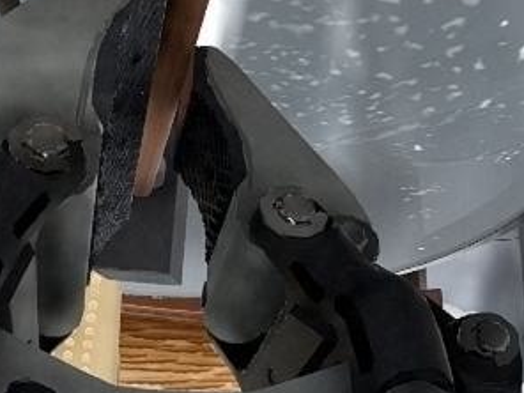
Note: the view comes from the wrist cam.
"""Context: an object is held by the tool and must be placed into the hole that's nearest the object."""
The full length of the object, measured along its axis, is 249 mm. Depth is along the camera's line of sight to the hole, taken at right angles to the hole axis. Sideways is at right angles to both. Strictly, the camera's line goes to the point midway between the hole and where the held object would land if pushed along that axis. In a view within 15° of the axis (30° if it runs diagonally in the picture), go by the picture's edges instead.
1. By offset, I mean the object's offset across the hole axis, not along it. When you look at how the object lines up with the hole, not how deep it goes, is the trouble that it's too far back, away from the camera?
No

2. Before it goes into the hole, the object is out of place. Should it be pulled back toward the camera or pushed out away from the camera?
Pushed out

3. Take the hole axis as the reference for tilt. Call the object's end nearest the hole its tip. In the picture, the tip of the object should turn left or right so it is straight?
right

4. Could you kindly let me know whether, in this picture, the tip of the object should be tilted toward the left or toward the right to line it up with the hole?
The tip should be tilted toward the right.

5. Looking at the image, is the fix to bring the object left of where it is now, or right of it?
The fix is to bring it right.
